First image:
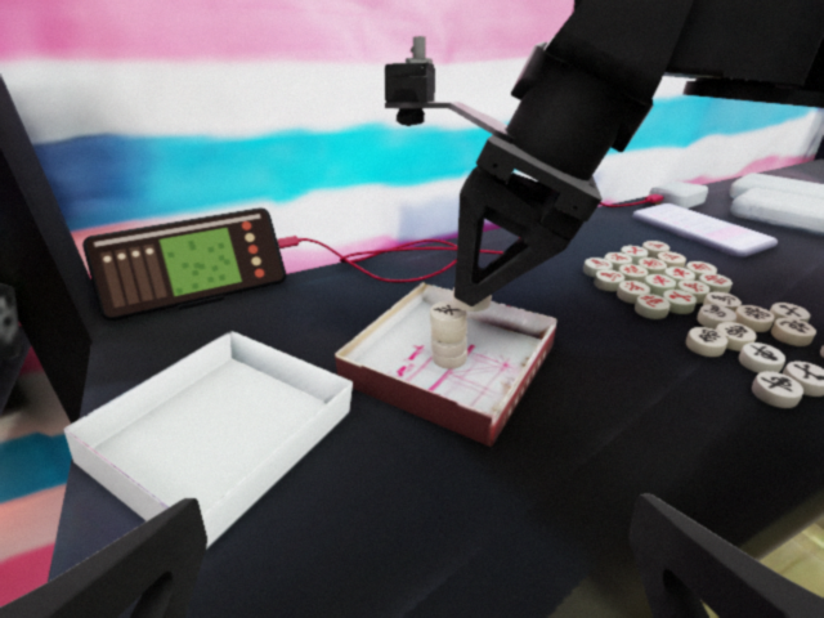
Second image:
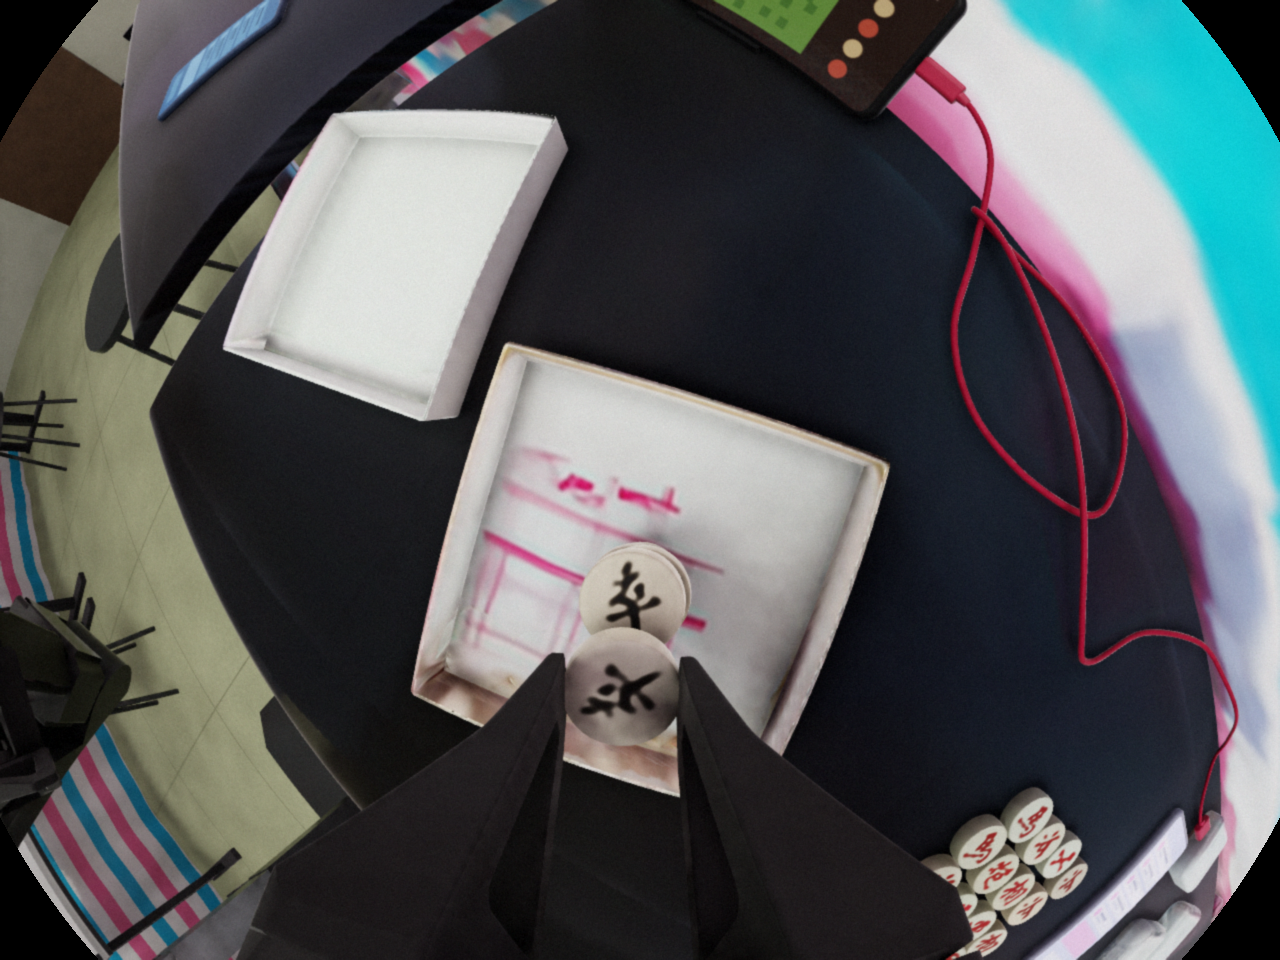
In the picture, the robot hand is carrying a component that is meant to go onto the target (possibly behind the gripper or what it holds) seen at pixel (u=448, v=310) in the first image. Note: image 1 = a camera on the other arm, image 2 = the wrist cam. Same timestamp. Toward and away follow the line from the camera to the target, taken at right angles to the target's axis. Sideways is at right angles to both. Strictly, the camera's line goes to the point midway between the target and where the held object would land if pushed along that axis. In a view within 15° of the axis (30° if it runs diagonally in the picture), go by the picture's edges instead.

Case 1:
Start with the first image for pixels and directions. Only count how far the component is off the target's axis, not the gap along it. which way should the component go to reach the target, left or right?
left
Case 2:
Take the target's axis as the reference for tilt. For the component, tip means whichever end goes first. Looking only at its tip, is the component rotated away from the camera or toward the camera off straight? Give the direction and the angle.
Toward the camera, 6°
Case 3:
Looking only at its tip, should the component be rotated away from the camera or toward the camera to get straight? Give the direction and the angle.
Away from the camera, 6°
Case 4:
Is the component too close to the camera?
Yes.
